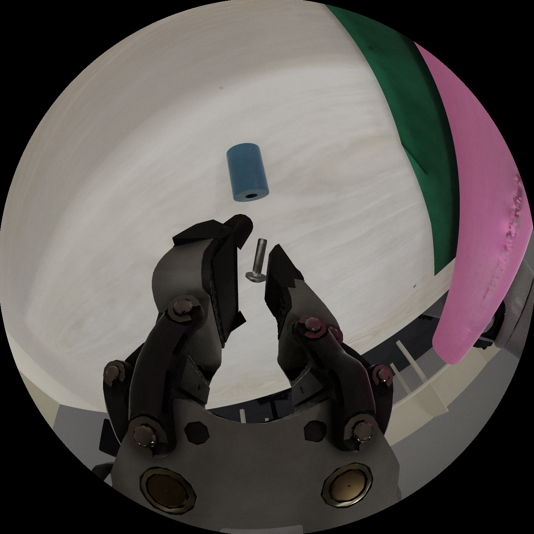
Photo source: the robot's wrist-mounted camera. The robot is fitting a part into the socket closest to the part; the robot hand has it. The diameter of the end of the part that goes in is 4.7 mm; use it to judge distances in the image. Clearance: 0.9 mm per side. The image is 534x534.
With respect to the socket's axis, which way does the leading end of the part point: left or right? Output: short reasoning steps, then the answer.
Leading end at (262, 238)
20 mm back along its center line: (256, 275)
If it were straight, that would be at (270, 276)
The difference has a component of 13.7 px left
At about 1.89 px/mm, that's 13.7 / 1.89 = 7.2 mm
Its back end leans asin(7.2 / 20) = 21° that way, so its leading end points right
Answer: Right

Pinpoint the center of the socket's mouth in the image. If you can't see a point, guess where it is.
(251, 195)

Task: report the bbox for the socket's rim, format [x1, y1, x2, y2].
[245, 193, 257, 198]

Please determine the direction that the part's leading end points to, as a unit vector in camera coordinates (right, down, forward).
[0.19, -0.95, -0.24]

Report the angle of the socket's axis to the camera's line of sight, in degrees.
72°

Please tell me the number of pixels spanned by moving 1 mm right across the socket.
1.9

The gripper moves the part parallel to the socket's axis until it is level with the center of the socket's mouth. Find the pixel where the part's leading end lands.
(254, 195)

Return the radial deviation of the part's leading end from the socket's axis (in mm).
1.7 mm

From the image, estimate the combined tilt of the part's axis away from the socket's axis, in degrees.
24°
